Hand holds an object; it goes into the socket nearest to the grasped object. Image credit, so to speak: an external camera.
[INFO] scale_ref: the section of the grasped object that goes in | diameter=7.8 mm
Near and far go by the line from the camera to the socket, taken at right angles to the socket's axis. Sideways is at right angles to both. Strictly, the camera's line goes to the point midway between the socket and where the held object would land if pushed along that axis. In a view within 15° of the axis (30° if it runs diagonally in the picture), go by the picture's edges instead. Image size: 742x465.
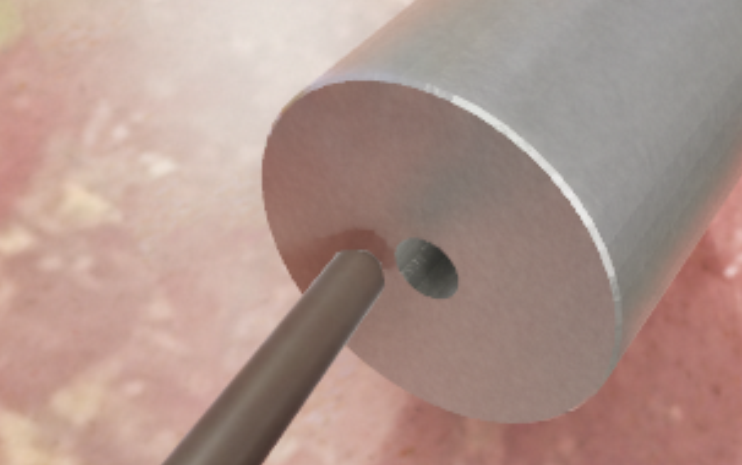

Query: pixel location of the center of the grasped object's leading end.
(366, 263)

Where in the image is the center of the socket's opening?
(426, 269)

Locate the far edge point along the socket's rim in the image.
(410, 285)

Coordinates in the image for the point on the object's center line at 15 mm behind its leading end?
(301, 347)

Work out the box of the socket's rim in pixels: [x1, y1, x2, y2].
[395, 238, 458, 299]

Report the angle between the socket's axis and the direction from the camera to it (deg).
51.1

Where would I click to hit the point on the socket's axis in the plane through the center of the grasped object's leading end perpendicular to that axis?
(406, 291)

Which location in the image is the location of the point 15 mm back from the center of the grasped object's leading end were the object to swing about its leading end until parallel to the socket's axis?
(288, 343)

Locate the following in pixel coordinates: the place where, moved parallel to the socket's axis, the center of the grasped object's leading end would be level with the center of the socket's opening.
(387, 242)

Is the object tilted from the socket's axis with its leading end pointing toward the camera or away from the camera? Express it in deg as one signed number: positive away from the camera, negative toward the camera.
+4.6

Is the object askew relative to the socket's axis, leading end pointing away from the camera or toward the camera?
Away

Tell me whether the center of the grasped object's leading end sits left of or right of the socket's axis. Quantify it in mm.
5.5 mm left

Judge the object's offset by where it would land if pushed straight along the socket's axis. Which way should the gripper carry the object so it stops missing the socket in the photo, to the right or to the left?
It should carry it to the right.

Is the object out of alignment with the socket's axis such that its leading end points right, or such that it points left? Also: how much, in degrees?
5.2 degrees left

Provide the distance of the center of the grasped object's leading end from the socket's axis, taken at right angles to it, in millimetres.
5.7
